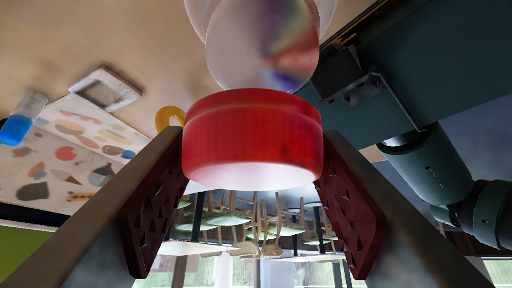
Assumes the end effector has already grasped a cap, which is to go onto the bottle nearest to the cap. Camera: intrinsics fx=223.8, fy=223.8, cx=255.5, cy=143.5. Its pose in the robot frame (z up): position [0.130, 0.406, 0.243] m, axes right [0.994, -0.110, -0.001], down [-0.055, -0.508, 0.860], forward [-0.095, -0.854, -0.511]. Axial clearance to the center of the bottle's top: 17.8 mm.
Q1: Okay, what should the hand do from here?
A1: Tilt the cap's tail end 9.2 deg closer to the camera, pivoting on its leading end. Shift the cap 2.9 mm right and 9.4 mm closer to the camera. Then guide it straight on.
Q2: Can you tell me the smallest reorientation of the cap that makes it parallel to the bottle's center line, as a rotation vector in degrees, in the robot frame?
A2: [-9, 1, 0]
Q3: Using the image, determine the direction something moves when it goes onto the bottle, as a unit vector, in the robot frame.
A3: [0.00, 0.00, -1.00]
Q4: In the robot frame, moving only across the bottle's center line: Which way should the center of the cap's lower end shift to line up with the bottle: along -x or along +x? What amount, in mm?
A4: 3.8 mm +x
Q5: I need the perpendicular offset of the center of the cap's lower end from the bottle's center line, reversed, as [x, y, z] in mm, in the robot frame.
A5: [3.8, 9.0, 0.0]
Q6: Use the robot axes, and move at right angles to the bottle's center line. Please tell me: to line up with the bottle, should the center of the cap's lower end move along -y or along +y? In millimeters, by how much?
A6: 9.0 mm +y
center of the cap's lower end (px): (253, 126)
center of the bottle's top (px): (262, 63)
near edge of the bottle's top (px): (263, 4)
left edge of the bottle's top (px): (205, 63)
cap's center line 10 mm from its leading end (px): (252, 156)
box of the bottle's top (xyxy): [204, 4, 319, 101]
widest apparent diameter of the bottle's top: 115 px
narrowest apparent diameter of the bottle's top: 96 px
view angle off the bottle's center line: 39.5 deg
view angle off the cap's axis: 63.9 deg
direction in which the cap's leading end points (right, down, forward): [0.01, -0.93, 0.37]
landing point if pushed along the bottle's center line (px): (253, 85)
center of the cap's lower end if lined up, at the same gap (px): (262, 106)
